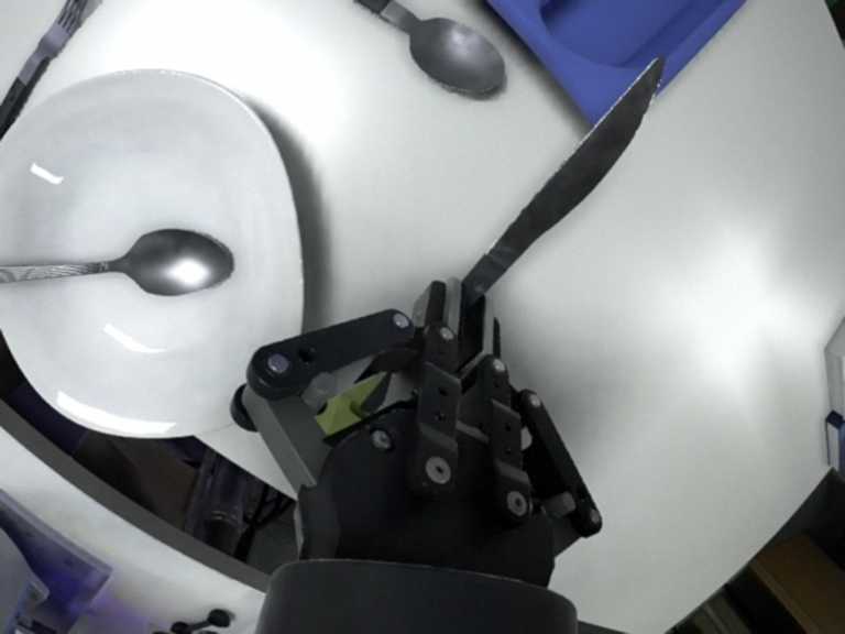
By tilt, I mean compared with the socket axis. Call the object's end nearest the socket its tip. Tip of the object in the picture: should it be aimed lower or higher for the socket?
higher
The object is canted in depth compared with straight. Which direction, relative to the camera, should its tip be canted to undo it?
Toward the camera
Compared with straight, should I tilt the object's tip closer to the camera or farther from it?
Closer to the camera.
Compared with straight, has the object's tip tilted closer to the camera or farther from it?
Farther from the camera.
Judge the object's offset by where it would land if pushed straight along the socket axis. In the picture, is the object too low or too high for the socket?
It's too low in the picture.
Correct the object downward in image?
No
